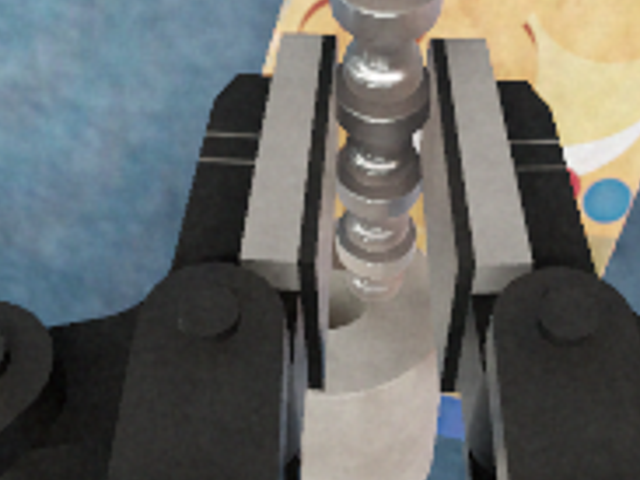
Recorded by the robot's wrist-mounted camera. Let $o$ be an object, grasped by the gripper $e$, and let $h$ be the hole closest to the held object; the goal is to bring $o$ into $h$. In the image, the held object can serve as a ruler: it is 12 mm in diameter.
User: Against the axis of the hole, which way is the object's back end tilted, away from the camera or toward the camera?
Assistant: toward

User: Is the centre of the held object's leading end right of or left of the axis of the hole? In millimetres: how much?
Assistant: right, 8 mm

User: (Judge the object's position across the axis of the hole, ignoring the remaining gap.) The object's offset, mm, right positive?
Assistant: 8 mm

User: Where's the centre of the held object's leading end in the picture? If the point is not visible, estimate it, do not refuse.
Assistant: [374, 281]

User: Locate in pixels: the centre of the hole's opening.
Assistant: [328, 298]

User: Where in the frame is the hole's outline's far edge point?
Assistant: [328, 268]

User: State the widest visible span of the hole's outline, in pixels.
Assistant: 81 px

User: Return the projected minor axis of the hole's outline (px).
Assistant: 60 px

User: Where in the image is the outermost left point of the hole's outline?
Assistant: [287, 297]

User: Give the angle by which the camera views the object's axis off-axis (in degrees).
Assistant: 28.2°

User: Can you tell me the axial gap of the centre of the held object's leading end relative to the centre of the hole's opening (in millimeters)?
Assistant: 4 mm

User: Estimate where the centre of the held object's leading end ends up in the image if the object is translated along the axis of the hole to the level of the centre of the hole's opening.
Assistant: [374, 296]

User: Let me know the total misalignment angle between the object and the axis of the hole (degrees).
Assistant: 14.0°
